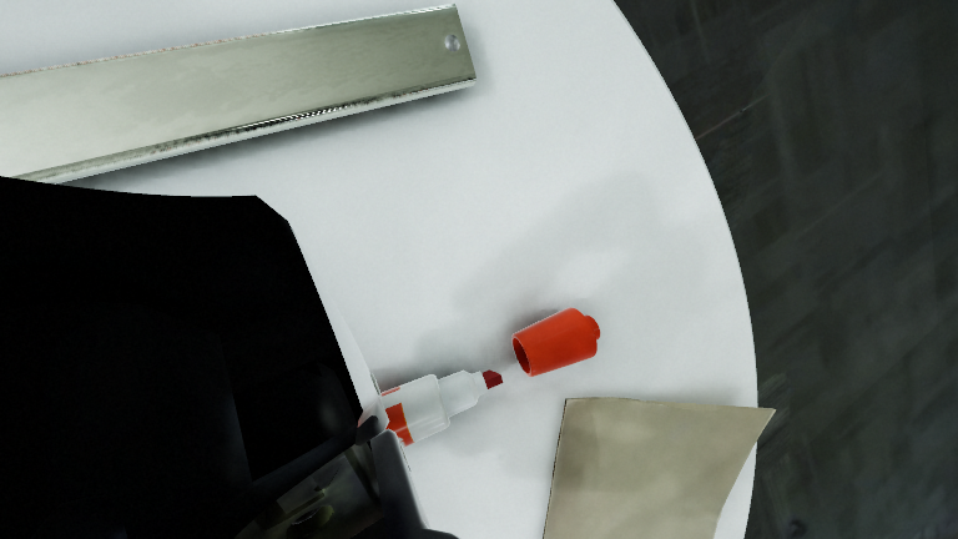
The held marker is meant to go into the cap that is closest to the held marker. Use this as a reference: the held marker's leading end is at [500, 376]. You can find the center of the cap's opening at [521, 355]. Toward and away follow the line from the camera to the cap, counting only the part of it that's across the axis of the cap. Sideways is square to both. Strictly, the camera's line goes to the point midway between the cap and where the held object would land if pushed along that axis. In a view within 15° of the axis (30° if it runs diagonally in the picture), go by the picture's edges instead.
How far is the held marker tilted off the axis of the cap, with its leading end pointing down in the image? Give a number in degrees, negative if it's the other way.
0
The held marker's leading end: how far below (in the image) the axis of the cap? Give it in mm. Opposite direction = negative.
3.5
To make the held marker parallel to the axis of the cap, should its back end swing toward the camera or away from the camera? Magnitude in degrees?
toward, 1°
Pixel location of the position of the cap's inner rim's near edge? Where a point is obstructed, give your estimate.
[525, 353]
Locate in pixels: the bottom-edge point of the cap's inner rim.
[528, 373]
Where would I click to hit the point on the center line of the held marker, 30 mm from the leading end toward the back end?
[410, 413]
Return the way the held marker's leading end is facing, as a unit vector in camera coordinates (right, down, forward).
[0.93, -0.30, 0.23]
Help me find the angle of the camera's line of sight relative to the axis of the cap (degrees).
74°
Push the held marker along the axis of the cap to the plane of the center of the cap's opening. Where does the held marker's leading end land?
[523, 366]
